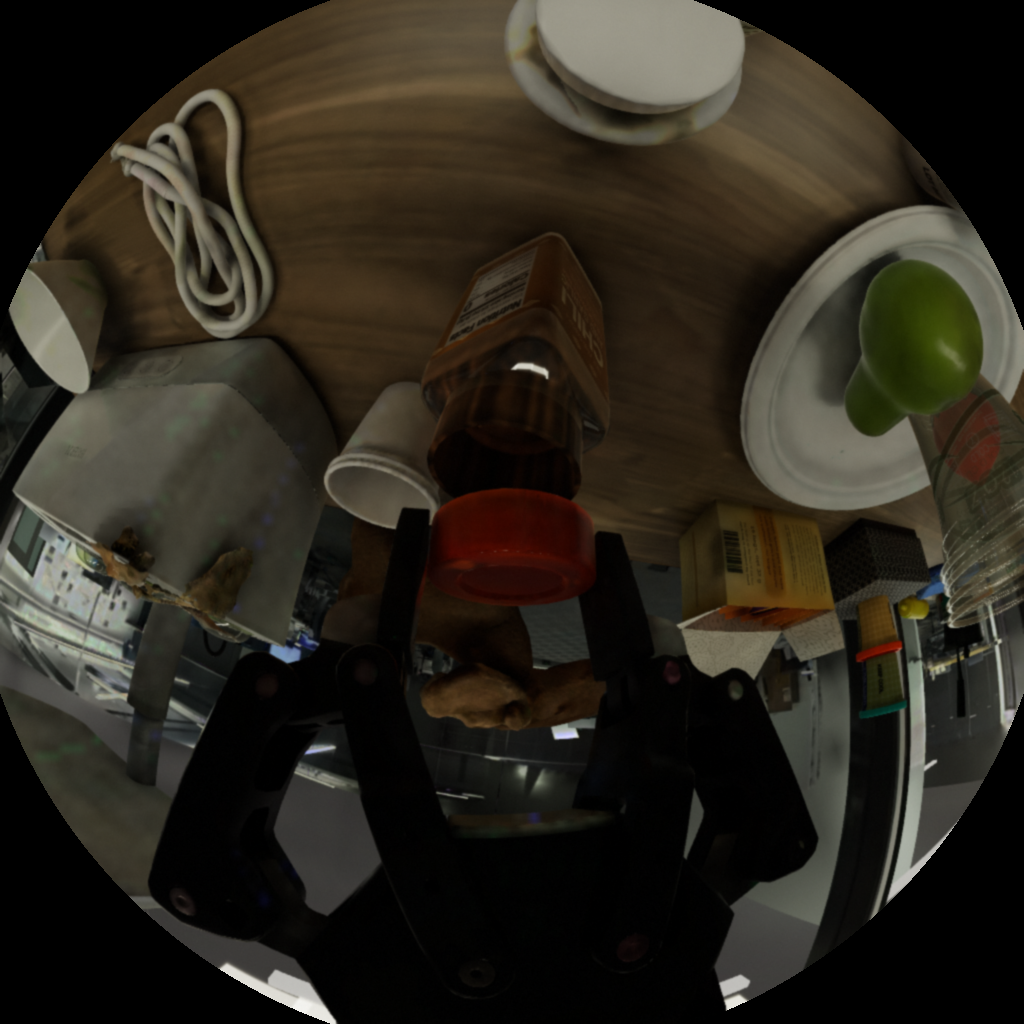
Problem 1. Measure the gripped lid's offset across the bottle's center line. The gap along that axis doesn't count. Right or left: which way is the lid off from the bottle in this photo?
It's off to the right.

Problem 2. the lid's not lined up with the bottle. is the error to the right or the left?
to the right

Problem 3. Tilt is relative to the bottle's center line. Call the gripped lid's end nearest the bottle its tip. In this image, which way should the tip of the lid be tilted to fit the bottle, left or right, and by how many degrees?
Right, 7 degrees

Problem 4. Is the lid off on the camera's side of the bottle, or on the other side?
the other side

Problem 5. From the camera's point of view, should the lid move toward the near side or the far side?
Toward the near side.

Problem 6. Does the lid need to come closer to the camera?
Yes.
